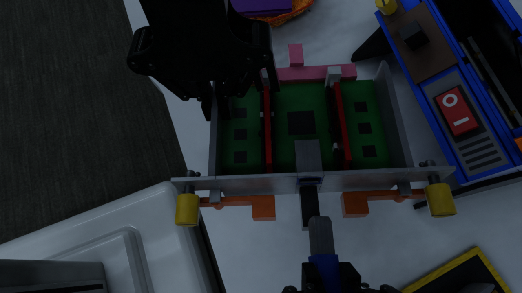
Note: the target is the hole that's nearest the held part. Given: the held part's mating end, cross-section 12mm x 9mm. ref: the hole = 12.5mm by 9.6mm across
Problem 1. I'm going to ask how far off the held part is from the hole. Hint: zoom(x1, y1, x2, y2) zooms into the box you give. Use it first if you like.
zoom(230, 123, 400, 293)
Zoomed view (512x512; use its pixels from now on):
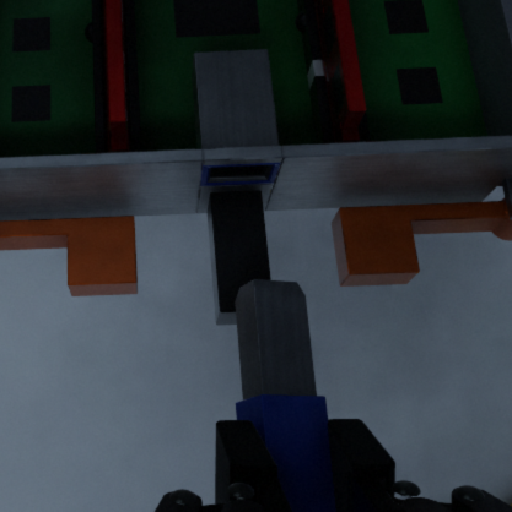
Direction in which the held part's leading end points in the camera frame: [-0.01, -0.90, 0.45]
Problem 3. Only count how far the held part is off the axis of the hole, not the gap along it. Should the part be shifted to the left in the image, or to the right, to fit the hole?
It should be shifted to the left.
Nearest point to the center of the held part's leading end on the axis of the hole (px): [249, 287]
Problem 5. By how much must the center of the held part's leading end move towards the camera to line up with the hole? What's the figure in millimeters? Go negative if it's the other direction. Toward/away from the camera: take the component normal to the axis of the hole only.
-2.0
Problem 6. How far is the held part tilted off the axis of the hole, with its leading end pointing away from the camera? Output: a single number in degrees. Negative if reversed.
1
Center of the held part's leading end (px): [268, 284]
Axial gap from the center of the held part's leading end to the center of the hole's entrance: 25.3 mm
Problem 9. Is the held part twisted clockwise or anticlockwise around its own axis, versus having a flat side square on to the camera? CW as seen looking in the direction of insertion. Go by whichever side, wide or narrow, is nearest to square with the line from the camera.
Clockwise
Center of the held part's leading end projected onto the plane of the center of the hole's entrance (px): [257, 170]
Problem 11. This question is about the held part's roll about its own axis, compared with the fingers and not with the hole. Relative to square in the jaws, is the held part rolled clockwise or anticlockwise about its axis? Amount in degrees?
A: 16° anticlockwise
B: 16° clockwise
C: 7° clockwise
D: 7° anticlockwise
B
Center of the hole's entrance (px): [239, 174]
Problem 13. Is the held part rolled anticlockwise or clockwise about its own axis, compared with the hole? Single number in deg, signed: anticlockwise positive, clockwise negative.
-21
